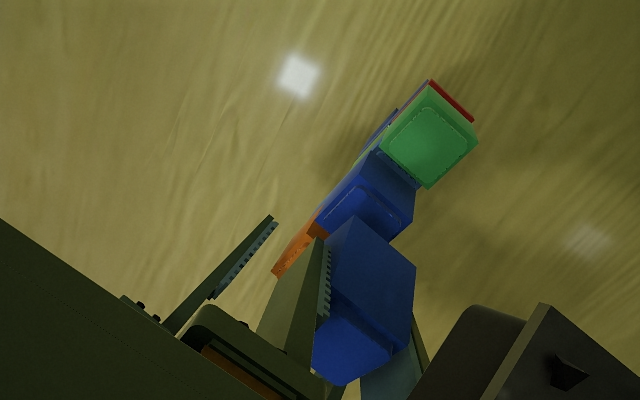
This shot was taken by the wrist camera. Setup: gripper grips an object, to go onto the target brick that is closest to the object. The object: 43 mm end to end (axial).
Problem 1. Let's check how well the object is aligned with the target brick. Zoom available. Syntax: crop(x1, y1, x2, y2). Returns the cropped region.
crop(220, 110, 480, 370)
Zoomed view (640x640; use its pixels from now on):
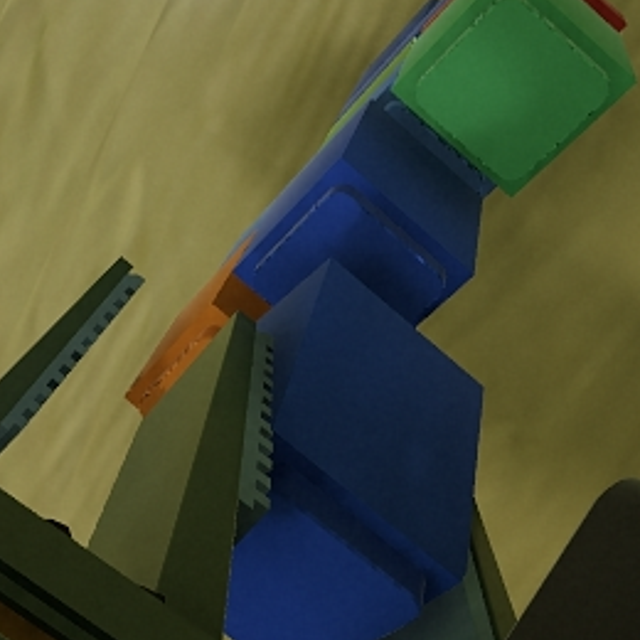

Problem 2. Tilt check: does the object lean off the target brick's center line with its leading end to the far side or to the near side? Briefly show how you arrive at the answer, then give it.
If it were straight, the object would be seen about 32° from end-on
It's seen about 40° from end-on
Its rear end leans 40 - 32 = 8° to the far side, so its leading end points to the near side
So: Near side

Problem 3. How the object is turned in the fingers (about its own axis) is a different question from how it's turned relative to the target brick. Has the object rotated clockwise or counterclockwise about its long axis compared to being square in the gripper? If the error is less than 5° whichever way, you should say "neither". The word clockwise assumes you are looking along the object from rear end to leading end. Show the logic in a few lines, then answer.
Across its leading end, its midline runs from (265, 313) to (413, 435)
Square in the fingers, that would run from (262, 315) to (416, 433)
So it's rolled about 2° clockwise
So: neither

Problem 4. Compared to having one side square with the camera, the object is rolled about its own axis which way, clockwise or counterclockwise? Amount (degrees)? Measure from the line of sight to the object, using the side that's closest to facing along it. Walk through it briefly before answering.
Across its leading end, its midline runs from (265, 313) to (413, 435)
Square to the camera, that would run from (245, 347) to (438, 404)
So it's rolled about 30° clockwise
So: Clockwise, 30°

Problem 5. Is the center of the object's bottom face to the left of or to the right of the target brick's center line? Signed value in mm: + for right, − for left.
4.2

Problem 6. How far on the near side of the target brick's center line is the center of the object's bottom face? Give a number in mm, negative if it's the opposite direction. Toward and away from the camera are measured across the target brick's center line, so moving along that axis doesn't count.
-3.4

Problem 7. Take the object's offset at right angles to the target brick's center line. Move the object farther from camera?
No
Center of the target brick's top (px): (345, 284)
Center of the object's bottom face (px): (340, 375)
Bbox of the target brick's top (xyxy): [242, 184, 453, 377]
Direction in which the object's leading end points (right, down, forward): [0.25, -0.51, 0.83]
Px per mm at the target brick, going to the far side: 4.9
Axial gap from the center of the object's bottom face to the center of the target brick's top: 23.8 mm
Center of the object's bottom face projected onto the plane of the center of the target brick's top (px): (362, 308)
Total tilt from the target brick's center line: 8°
